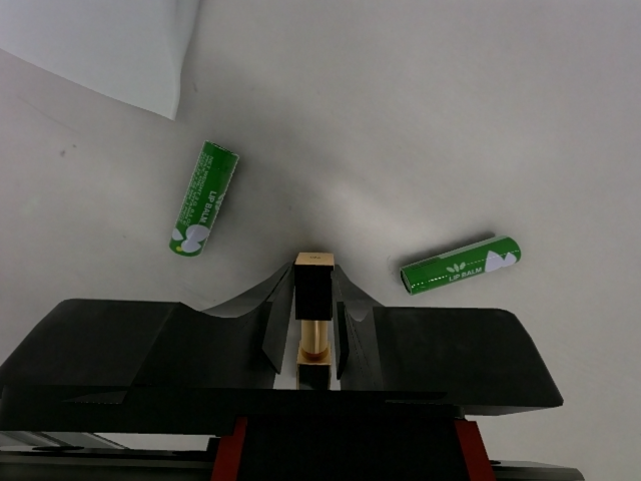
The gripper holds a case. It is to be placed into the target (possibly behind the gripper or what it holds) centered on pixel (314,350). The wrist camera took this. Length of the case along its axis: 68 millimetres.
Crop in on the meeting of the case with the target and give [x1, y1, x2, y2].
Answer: [250, 260, 370, 380]
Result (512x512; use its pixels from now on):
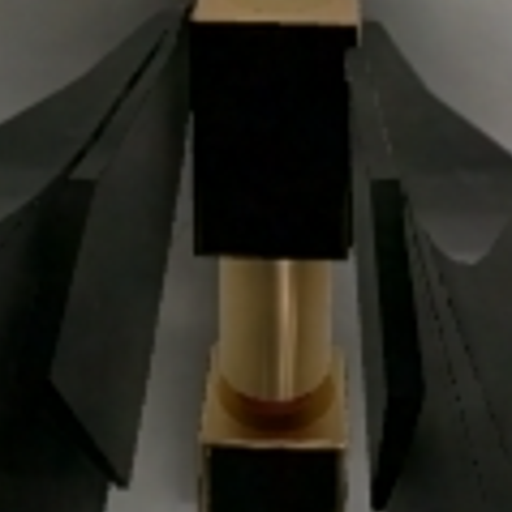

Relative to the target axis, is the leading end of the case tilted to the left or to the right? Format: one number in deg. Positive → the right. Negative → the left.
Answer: 1

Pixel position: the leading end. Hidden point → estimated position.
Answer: [274, 389]

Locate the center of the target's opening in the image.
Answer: [275, 388]

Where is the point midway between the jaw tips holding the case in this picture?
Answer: [279, 3]

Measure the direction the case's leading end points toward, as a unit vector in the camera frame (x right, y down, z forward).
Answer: [-0.02, 0.97, 0.25]

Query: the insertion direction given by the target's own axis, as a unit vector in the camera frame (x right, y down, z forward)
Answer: [-0.03, 0.97, 0.23]

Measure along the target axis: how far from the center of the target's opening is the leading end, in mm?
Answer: 1.1 mm

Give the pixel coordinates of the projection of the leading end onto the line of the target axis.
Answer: [276, 382]

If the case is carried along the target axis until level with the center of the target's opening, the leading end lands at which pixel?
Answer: [274, 395]
